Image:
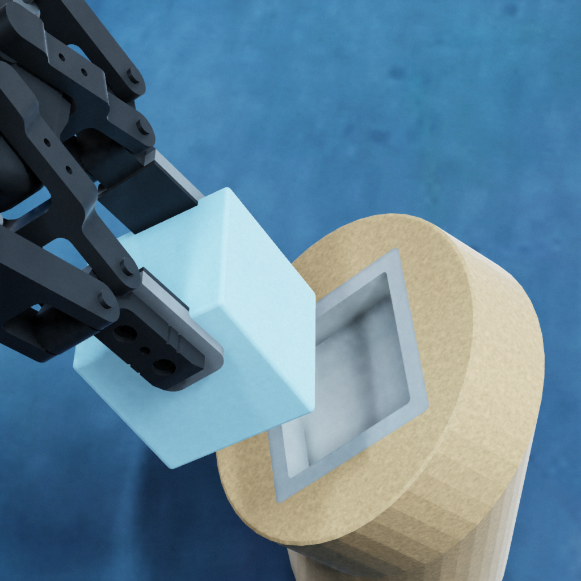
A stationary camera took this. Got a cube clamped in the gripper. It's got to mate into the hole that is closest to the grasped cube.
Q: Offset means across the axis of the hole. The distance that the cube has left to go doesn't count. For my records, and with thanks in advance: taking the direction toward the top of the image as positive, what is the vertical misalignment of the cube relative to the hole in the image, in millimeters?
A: -15 mm
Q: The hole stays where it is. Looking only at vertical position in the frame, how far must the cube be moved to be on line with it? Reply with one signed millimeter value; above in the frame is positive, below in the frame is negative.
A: +15 mm
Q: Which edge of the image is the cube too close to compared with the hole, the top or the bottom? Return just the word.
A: bottom
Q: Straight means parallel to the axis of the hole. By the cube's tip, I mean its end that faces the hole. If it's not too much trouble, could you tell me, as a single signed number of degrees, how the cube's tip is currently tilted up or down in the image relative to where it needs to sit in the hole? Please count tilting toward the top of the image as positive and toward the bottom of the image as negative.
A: -17.4°
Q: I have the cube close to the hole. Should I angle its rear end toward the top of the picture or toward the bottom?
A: Bottom
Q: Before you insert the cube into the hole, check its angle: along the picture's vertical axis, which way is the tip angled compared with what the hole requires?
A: Down
